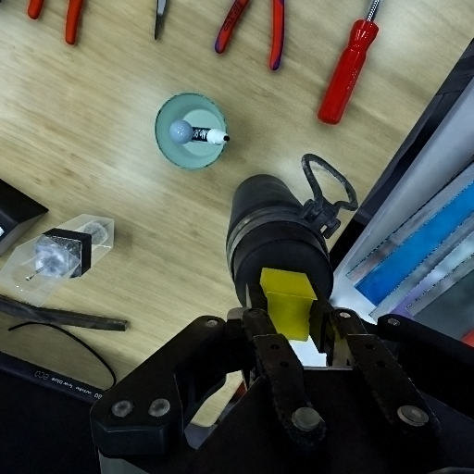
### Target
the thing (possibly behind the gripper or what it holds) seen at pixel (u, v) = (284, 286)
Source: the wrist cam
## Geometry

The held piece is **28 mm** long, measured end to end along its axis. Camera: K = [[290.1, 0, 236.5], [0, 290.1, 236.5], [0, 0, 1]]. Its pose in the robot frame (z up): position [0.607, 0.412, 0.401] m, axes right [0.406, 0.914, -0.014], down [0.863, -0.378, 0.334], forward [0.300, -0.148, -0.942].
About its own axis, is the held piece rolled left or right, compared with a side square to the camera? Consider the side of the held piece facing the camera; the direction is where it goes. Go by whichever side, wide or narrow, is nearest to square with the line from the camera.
right
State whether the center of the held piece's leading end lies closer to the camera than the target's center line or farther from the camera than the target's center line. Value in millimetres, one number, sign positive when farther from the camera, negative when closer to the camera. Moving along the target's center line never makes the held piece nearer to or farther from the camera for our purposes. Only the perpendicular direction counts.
-4.3
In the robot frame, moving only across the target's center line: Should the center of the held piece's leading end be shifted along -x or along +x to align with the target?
+x
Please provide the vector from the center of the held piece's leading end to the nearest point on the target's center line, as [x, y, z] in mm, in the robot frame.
[4.7, 2.6, 0.0]
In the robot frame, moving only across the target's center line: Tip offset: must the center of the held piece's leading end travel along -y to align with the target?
no
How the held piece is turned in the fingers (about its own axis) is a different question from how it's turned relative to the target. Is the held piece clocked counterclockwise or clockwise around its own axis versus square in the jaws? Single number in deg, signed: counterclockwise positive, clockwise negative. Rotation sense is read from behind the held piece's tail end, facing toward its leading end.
-6
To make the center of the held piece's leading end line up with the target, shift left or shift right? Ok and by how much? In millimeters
3.2 mm right
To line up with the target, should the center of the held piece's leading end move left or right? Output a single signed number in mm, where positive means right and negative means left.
+3.2
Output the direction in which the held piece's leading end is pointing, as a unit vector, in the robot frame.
[0.00, 0.00, -1.00]
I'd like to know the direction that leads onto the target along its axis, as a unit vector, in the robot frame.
[0.00, 0.00, -1.00]
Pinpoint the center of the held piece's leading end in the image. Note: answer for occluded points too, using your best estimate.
[280, 289]
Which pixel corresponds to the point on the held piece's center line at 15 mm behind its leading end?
[283, 303]
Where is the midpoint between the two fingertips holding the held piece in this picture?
[280, 297]
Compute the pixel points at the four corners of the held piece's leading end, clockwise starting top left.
[262, 266], [306, 272], [297, 311], [255, 306]
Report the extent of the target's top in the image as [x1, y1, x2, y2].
[236, 241, 333, 326]
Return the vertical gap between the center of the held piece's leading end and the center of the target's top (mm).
9.9
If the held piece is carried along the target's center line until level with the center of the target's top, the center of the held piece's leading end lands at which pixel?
[278, 281]
